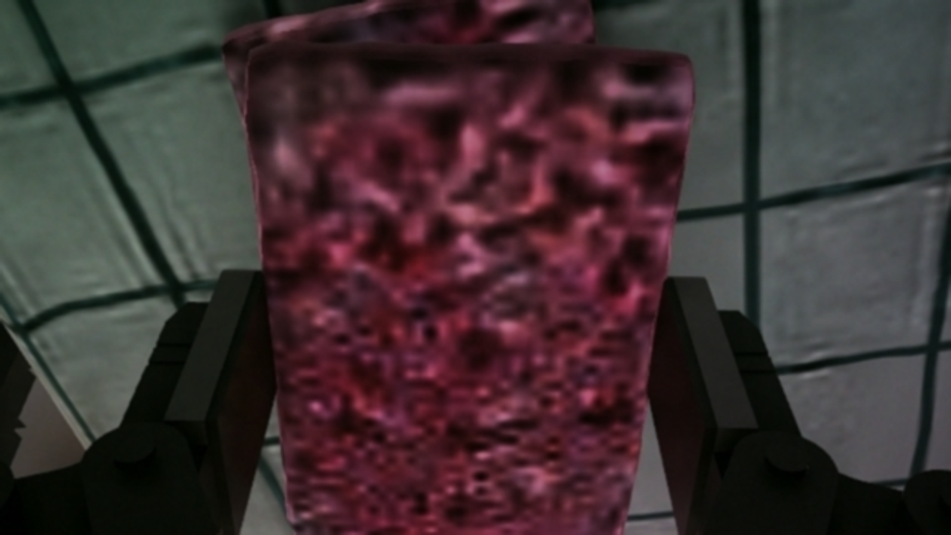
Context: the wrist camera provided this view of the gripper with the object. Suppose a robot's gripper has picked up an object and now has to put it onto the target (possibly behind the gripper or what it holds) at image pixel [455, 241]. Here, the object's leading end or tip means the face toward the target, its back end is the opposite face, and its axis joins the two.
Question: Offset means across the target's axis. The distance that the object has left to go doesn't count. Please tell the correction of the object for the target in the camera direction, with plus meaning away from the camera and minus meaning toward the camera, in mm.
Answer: +6.2 mm
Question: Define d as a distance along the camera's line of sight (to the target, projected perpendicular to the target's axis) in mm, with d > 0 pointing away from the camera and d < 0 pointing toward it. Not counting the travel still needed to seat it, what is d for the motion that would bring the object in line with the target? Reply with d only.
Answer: 6.2
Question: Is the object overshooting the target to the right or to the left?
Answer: right
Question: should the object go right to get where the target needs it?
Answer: no
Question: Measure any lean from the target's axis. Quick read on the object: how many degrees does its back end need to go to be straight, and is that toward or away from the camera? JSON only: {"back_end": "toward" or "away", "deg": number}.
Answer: {"back_end": "away", "deg": 8}
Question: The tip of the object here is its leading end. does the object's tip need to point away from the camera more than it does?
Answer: no
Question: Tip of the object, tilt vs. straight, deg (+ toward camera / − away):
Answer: -8°
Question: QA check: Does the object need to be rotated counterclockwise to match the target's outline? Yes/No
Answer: Yes
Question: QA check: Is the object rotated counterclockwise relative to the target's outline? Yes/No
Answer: No
